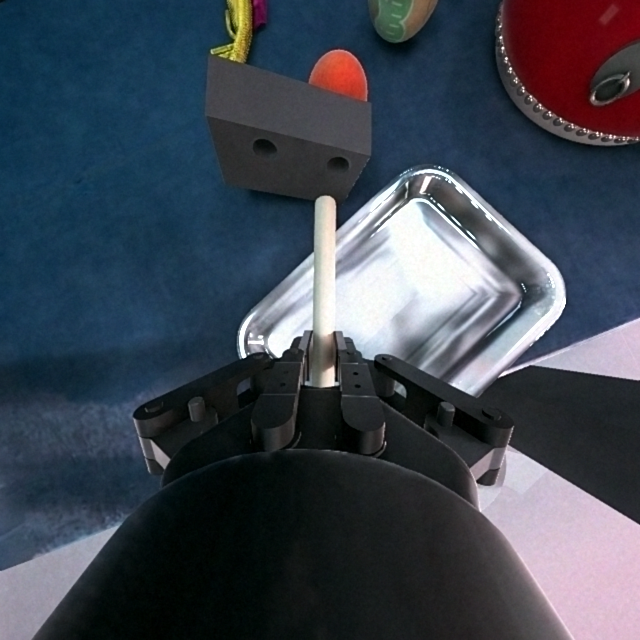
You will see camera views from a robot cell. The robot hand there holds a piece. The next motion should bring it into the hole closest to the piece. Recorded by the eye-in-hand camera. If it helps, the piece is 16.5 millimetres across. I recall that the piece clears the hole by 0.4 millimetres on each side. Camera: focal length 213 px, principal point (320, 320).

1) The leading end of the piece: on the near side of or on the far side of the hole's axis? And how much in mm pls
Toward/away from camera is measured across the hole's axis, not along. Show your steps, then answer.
Leading end at (325, 200), hole at (337, 166)
Gap along the axis ≈ 23.0 mm
Pushed straight in, it lands at (325, 173)
Its miss has a component of 7.2 px to the far side
Scale that way ≈ 0.98 px/mm
Offset = 7.2 / 0.98 = 7.3 mm
Answer: far side, 7.3 mm
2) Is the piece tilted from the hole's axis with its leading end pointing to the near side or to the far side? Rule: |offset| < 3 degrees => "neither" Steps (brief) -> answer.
If it were straight, the piece would be seen about 56° from end-on
It's seen about 55° from end-on
Its back end leans 56 - 55 = 1° to the near side, so its leading end points to the far side
Answer: neither
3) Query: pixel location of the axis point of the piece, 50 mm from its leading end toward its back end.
(324, 260)
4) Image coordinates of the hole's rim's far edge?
(337, 174)
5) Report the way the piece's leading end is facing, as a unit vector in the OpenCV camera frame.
[0.02, -0.99, 0.10]
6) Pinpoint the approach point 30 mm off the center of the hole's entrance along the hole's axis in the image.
(337, 202)
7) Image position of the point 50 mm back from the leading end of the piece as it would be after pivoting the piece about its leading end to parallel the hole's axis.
(324, 260)
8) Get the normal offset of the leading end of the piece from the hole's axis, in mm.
11.9 mm
